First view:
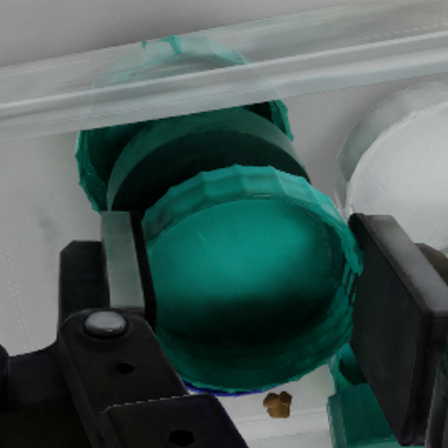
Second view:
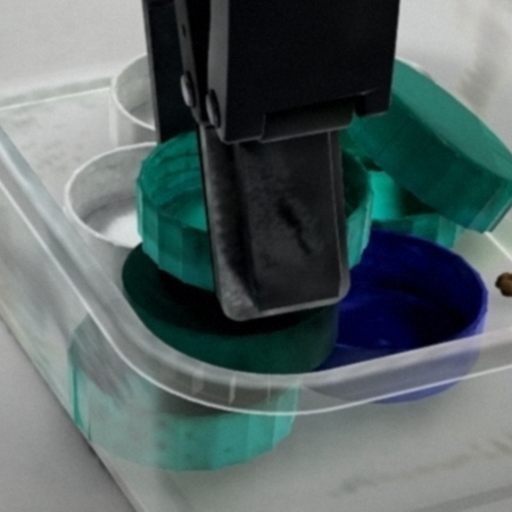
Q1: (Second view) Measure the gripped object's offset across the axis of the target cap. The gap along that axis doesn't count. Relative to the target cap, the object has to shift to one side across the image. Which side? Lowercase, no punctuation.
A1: left
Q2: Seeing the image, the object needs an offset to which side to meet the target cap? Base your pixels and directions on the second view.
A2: The left
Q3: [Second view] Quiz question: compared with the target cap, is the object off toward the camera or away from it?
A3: Away from it
